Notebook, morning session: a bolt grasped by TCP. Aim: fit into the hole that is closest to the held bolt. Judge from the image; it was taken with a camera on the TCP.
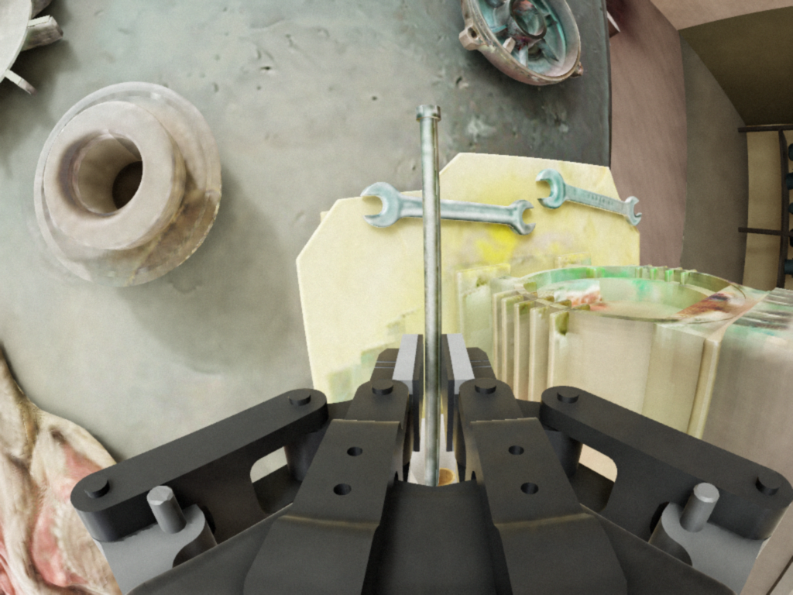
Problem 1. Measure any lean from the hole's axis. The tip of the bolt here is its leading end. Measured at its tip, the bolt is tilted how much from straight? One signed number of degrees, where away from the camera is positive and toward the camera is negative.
-2.5°
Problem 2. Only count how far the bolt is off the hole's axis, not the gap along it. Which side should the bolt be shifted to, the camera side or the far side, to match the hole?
The far side, 5.8 mm.
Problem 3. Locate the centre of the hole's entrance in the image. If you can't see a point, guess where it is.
[440, 476]
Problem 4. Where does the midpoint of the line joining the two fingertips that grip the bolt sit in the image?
[432, 369]
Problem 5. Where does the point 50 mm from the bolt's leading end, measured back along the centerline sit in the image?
[432, 364]
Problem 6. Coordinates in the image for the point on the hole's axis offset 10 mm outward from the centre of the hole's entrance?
[439, 457]
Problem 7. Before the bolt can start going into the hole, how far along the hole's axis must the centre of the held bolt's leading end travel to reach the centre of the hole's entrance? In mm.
1.7 mm
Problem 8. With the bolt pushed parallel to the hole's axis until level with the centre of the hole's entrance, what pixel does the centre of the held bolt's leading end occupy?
[431, 486]
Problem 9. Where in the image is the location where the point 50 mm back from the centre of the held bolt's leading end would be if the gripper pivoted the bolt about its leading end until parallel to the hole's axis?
[424, 367]
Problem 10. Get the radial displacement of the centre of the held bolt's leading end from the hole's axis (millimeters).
6.8 mm
